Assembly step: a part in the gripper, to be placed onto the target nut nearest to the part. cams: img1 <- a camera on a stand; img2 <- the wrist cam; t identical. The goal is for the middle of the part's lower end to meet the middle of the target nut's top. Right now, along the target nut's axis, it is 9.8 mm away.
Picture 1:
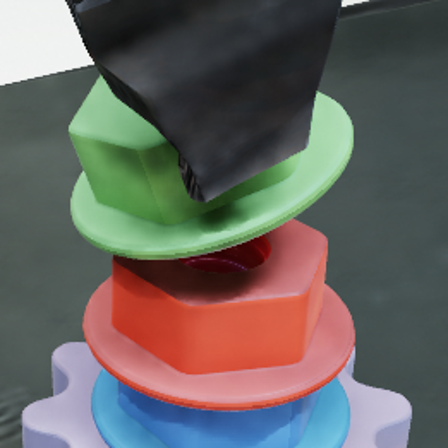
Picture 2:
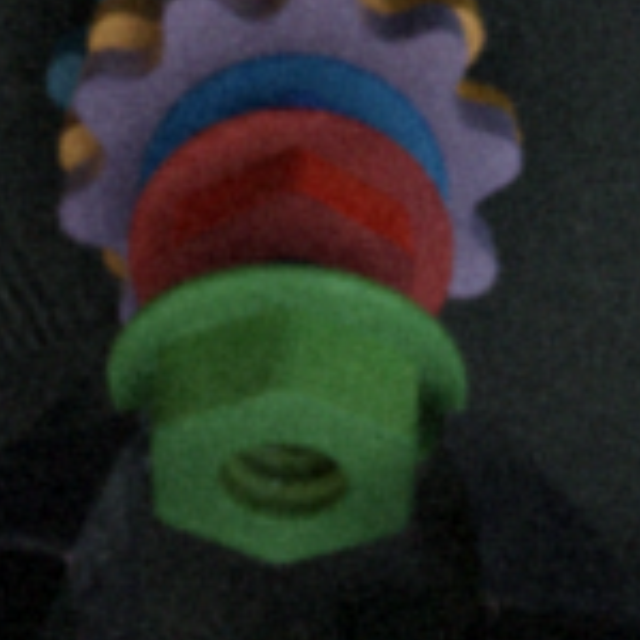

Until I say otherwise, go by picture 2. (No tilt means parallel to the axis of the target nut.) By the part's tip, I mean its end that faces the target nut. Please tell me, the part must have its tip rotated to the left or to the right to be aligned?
To the left.
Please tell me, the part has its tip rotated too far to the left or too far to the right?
Too far to the right.
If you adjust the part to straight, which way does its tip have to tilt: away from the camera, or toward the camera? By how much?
Away from the camera, 20 degrees
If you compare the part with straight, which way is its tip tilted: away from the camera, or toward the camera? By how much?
Toward the camera, 20 degrees
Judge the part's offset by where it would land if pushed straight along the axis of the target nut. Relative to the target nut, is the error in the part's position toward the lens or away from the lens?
Away from the lens
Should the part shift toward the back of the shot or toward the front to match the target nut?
Toward the front
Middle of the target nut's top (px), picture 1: (220, 244)
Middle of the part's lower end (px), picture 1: (210, 175)
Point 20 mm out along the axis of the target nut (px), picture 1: (230, 97)
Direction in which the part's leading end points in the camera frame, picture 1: [0.37, 0.79, 0.49]
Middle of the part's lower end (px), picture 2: (287, 377)
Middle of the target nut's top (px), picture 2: (291, 312)
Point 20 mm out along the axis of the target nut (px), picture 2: (291, 417)
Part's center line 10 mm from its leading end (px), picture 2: (283, 458)
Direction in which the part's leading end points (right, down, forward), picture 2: [0.00, -0.58, 0.81]
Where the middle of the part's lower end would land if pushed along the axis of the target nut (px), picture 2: (287, 327)
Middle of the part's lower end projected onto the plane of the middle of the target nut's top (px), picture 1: (206, 244)
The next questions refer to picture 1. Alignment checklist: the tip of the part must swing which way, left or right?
left
